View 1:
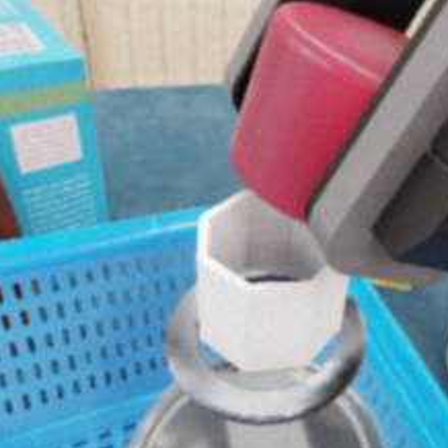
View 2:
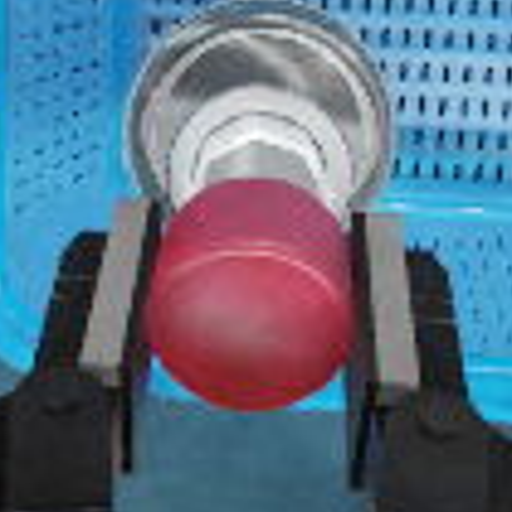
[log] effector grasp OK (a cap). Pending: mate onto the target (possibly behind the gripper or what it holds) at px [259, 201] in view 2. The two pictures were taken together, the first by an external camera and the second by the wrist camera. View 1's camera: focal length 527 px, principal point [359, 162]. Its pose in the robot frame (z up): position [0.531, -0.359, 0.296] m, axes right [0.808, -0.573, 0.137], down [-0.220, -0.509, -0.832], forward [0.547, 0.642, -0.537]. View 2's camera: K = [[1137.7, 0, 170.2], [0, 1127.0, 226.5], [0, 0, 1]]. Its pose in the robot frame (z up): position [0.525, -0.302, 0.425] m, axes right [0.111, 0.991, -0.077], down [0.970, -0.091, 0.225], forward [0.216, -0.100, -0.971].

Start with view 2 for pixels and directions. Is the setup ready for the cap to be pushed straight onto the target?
No. Tilt the cap's tail end 15 degrees toward the top of the picture, pivoting on its leading end. Move the cap 7.5 mm toward the top of the picture. Then push it straight on.
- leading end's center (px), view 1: [328, 174]
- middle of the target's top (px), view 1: [275, 234]
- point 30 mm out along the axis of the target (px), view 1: [288, 46]
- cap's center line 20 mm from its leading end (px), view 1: [380, 50]
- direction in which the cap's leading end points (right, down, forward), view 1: [-0.37, 0.83, 0.42]
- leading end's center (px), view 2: [254, 260]
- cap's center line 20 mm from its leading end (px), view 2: [249, 330]
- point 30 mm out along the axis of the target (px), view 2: [259, 245]
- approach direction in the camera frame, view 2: [0.08, -0.22, 0.97]
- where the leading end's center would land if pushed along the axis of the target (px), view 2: [255, 245]
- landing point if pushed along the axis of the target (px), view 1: [321, 225]
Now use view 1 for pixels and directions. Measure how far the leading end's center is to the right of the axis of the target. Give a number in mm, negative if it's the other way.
+6.9
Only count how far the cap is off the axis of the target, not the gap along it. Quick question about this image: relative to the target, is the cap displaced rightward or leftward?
It's displaced rightward.
